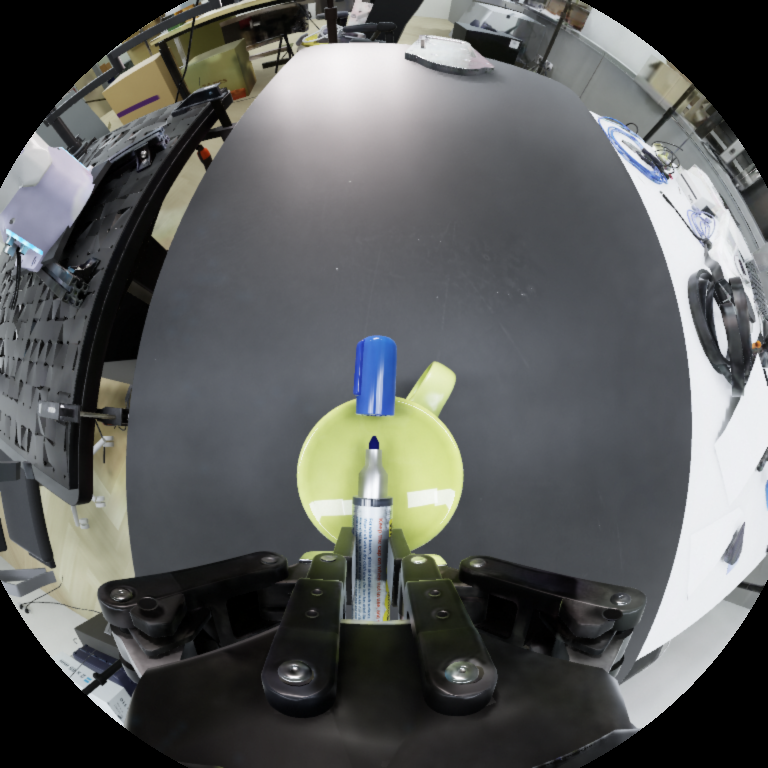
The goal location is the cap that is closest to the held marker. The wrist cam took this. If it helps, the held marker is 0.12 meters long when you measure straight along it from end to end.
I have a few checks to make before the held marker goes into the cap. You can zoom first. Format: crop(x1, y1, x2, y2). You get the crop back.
crop(320, 400, 430, 510)
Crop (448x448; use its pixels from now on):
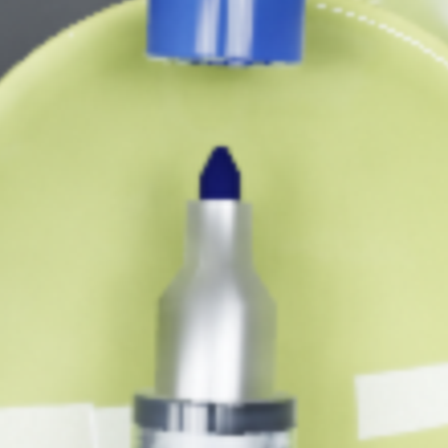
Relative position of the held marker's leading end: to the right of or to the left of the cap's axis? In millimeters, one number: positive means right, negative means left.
0.1
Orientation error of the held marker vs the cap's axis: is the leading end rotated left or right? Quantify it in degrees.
1 degree left
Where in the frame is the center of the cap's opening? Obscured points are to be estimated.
[224, 62]
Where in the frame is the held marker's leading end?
[221, 144]
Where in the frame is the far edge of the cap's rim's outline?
[224, 65]
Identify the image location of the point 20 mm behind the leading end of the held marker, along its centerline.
[216, 326]
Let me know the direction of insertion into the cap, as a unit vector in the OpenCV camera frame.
[0.04, -0.99, 0.15]
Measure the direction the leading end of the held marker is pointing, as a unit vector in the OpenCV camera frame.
[0.02, -0.96, 0.26]
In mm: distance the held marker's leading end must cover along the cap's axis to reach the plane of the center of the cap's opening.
9.2 mm
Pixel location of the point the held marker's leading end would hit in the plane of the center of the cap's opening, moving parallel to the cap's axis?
[225, 61]
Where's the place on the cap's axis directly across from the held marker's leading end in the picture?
[220, 144]
